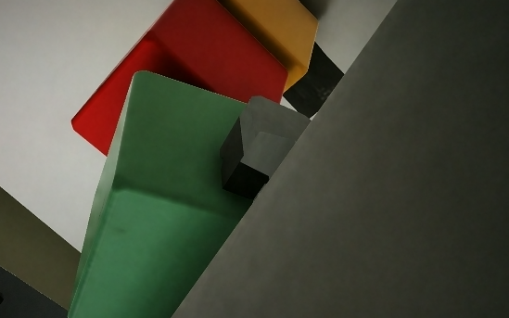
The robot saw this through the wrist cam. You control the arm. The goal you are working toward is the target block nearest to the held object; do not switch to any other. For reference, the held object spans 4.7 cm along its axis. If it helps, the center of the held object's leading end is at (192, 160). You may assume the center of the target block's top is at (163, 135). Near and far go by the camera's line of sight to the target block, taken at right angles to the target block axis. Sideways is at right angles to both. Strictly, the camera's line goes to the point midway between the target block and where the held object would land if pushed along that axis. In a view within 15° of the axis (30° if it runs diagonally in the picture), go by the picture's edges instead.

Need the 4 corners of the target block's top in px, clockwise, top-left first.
(147, 31), (271, 144), (176, 215), (65, 126)
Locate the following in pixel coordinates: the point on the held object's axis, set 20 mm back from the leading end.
(192, 205)
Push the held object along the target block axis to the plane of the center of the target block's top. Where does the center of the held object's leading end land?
(200, 142)
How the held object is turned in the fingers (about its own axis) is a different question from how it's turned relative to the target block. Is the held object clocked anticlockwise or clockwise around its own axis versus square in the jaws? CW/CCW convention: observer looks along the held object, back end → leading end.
Anticlockwise
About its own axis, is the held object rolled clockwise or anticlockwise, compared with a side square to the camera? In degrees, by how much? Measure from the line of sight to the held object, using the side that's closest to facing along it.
19° clockwise
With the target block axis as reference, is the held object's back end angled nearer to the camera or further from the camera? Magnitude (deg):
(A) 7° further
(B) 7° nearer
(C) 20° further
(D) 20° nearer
B
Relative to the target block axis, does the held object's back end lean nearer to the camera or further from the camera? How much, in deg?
7° nearer
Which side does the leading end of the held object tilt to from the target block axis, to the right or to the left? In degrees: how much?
14° left
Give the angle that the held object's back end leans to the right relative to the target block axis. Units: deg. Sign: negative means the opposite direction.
14
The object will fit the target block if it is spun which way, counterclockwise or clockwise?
clockwise
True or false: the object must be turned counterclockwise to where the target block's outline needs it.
False
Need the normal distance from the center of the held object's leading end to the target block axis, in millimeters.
11.8
